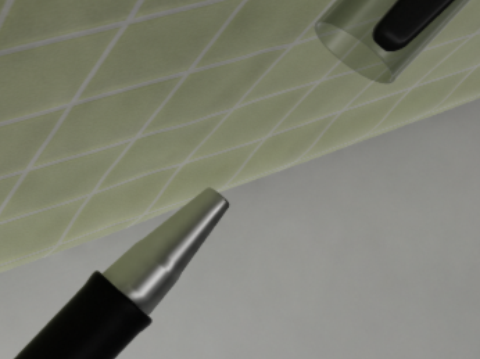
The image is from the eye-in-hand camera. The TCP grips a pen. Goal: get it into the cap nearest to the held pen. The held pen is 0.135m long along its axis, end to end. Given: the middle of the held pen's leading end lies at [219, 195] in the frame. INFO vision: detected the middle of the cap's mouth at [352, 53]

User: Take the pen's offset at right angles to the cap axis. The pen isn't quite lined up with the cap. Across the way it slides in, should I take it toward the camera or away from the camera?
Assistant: toward

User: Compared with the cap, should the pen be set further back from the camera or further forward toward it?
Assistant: Further forward

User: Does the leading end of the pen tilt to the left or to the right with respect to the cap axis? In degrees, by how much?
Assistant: 0 degrees

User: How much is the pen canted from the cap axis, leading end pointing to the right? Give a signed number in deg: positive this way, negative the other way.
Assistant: 0

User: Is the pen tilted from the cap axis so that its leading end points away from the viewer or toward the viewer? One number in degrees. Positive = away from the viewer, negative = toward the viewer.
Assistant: 0

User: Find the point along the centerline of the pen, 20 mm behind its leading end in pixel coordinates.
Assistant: [96, 324]

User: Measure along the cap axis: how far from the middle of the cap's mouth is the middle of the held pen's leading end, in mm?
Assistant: 18.8 mm

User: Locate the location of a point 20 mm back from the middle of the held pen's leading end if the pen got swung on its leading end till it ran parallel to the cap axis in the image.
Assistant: [97, 325]
